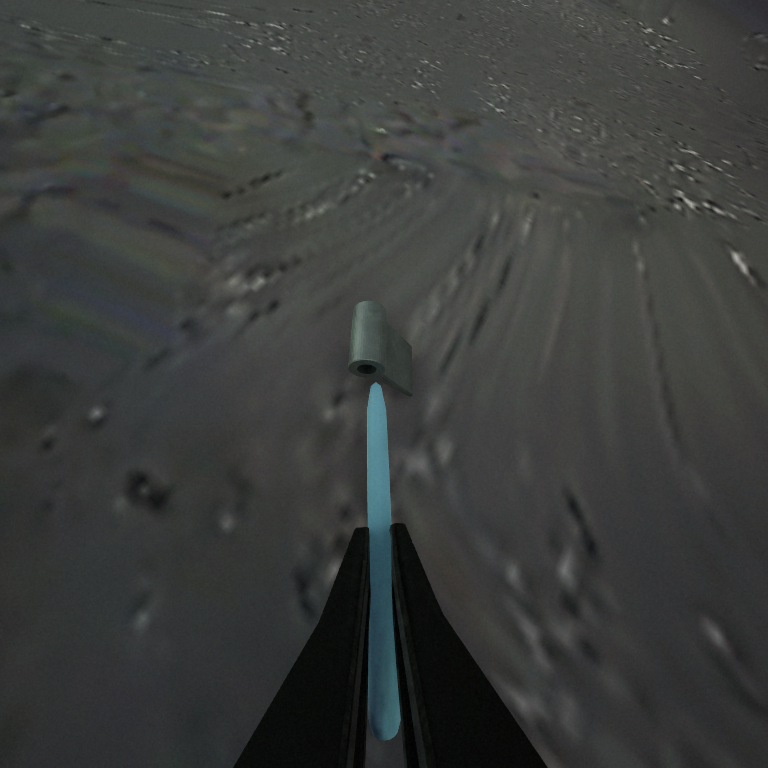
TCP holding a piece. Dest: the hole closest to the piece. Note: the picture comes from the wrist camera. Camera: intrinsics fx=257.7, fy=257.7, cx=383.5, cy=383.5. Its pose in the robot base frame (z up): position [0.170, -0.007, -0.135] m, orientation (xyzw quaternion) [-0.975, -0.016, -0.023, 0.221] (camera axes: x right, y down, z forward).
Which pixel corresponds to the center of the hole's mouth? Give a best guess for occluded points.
(366, 369)
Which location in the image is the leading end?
(375, 381)
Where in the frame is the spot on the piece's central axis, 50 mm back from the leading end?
(379, 507)
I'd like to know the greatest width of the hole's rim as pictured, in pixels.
20 px
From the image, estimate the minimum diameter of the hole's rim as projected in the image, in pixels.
9 px
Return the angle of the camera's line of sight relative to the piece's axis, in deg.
67.9 deg
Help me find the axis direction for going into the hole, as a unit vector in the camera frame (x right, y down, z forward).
[0.02, -0.90, 0.43]
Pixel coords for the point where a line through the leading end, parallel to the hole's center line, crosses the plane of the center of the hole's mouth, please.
(376, 371)
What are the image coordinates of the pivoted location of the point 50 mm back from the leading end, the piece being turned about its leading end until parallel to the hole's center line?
(370, 508)
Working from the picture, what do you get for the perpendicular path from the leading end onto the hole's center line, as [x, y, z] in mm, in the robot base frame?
[-4.2, 0.0, 1.4]
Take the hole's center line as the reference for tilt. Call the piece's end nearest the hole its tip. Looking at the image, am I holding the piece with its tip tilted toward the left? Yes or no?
Yes
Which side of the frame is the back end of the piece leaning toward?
Right
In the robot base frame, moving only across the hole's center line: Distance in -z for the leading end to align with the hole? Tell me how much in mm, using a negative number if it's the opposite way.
-1.4
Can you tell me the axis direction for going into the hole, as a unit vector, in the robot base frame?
[0.00, 1.00, 0.00]
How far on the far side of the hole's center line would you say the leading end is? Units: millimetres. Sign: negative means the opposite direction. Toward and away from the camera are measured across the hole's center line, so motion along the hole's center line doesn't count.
+1.3
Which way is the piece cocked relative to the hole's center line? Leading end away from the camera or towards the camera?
Towards
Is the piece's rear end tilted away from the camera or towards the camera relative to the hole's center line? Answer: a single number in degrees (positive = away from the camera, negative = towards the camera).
+3.7
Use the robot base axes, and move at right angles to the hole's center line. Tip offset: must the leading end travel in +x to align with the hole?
No
